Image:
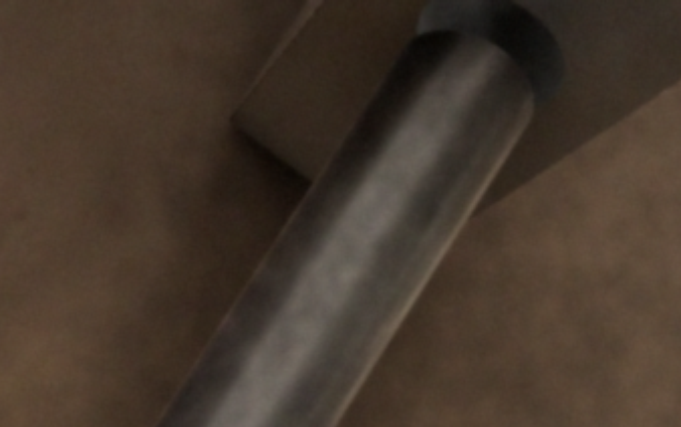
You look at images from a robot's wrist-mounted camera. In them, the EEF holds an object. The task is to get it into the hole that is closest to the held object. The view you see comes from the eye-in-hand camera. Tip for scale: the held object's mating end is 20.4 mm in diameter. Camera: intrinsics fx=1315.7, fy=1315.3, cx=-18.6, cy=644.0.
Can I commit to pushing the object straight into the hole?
Not yet. Shift the object 3.7 mm toward the viewer. Then guide it straight in.
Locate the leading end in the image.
[466, 84]
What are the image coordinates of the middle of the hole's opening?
[489, 52]
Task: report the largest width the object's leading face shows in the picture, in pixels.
147 px
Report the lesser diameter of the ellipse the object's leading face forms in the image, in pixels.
96 px
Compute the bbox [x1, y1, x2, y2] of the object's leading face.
[399, 26, 536, 137]
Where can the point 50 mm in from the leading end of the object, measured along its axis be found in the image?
[278, 372]
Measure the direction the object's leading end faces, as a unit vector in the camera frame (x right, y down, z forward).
[0.55, -0.83, 0.12]
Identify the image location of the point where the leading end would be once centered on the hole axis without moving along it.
[477, 70]
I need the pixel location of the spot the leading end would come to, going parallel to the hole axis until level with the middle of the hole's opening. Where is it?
[477, 66]
